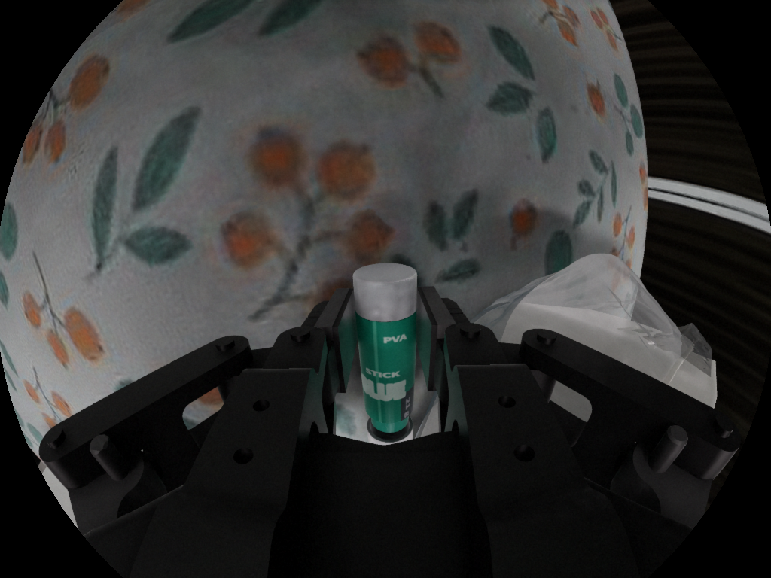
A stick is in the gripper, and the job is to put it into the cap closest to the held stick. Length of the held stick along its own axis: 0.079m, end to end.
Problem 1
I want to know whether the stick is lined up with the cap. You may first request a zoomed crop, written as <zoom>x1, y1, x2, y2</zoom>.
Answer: <zoom>300, 260, 510, 470</zoom>
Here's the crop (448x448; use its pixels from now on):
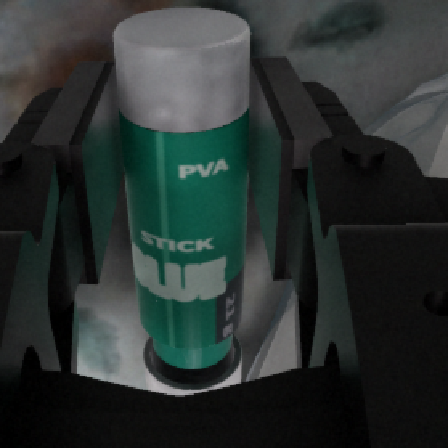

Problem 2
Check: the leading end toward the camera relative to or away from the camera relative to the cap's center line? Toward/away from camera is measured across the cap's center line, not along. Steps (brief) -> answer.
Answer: Leading end at [192, 339], cap at [192, 351]
Gap along the axis ≈ 2.6 mm
Pushed straight in, it lands at [192, 346]
Its miss has a component of 5.6 px away from the camera
Scale that way ≈ 2.99 px/mm
Offset = 5.6 / 2.99 = 1.9 mm
So: away
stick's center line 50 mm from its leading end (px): [186, 169]
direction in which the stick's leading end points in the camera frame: [0.03, 0.93, 0.37]
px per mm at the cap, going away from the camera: 3.0
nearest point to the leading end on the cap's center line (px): [192, 344]
